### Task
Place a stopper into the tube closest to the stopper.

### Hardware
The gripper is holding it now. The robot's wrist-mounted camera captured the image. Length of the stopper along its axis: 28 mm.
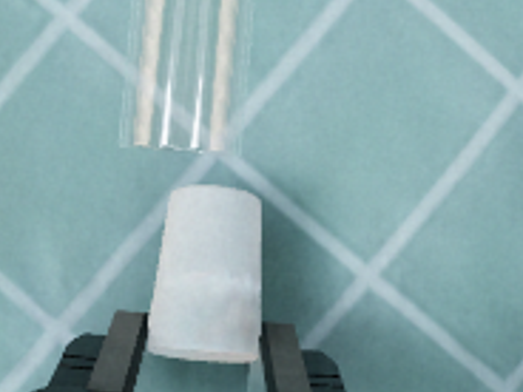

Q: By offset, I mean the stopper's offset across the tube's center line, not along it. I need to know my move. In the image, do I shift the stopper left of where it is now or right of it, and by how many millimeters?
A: Left of it, 7 mm
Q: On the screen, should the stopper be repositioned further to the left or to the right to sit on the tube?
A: It should be repositioned further to the left.
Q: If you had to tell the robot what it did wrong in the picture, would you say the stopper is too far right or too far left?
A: I'd say it's too far right.
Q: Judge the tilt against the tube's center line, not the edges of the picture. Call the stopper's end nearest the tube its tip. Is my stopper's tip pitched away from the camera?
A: Yes.
